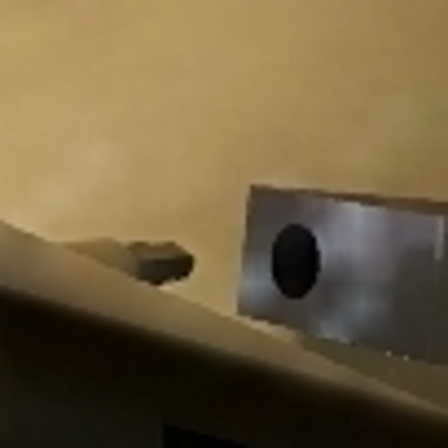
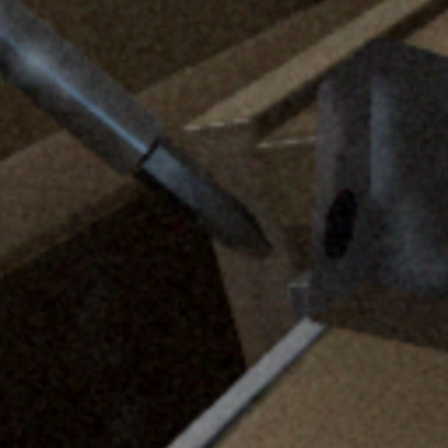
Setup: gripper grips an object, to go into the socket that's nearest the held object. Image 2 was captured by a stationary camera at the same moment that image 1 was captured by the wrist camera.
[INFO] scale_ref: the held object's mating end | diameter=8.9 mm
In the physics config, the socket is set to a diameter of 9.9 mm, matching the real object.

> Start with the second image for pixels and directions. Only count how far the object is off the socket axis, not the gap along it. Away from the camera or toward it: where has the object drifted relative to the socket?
Toward it

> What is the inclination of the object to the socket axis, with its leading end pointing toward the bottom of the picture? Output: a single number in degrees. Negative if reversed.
+25

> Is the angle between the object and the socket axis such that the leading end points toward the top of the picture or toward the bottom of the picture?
down

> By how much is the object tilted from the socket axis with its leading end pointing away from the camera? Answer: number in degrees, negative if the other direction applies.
-8

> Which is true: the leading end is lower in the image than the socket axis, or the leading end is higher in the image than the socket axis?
lower

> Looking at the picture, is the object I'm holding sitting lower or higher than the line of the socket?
lower

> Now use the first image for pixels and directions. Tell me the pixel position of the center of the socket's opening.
[294, 261]

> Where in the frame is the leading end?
[189, 260]

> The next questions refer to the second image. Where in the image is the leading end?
[267, 254]

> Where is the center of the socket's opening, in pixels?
[339, 224]

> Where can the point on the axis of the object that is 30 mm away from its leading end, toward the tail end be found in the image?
[96, 110]

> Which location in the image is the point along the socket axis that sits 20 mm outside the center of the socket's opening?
[208, 191]

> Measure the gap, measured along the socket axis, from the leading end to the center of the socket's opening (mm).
11.4 mm

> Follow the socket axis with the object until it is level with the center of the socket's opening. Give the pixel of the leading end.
[343, 272]

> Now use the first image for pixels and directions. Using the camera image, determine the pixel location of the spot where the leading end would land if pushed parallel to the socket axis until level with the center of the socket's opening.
[258, 265]
